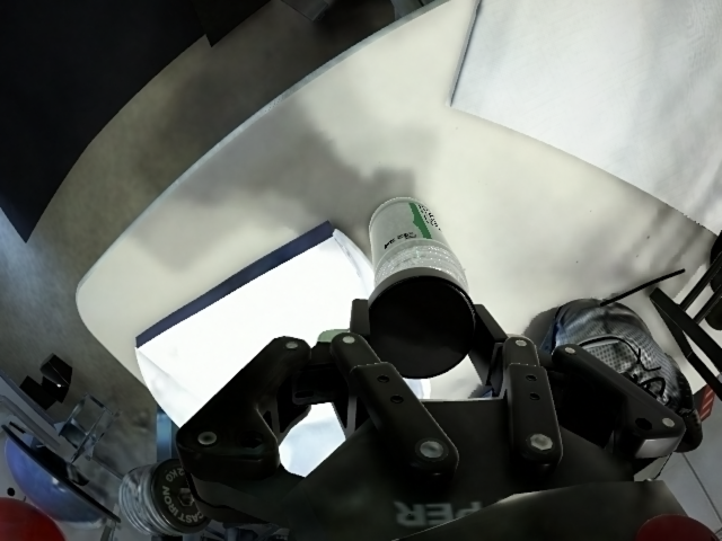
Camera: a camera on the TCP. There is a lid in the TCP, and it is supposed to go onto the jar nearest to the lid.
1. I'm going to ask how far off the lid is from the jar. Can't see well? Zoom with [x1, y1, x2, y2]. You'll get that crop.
[340, 240, 520, 420]
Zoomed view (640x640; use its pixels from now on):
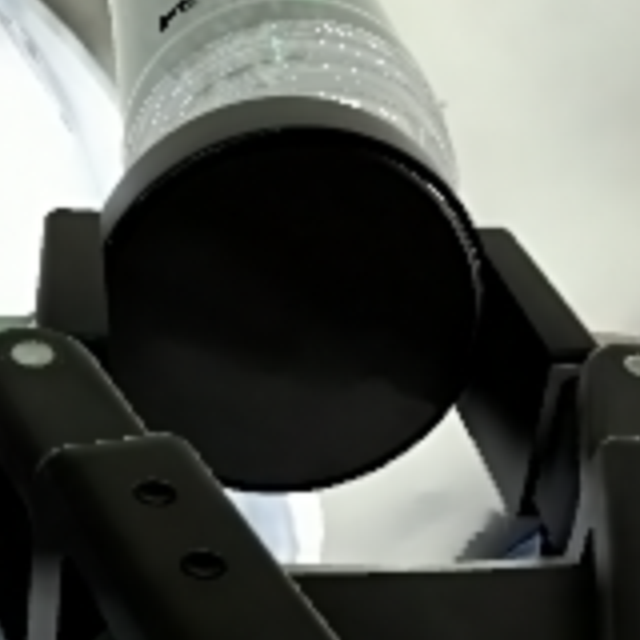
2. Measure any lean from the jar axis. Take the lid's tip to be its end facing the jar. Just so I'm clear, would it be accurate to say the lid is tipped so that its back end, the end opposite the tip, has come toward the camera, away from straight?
Yes
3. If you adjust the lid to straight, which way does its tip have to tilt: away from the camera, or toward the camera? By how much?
Toward the camera, 11 degrees
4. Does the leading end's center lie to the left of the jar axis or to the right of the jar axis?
left
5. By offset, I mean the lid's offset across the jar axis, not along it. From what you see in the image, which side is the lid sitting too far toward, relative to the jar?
The left
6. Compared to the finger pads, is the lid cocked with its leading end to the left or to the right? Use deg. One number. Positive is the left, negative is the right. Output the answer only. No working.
-2
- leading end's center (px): [279, 280]
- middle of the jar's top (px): [307, 233]
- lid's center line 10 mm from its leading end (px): [289, 314]
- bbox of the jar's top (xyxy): [148, 91, 461, 358]
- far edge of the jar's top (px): [338, 352]
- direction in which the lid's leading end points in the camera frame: [0.02, -0.29, 0.96]
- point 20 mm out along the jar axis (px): [333, 324]
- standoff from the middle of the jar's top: 9.1 mm
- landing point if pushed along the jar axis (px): [270, 241]
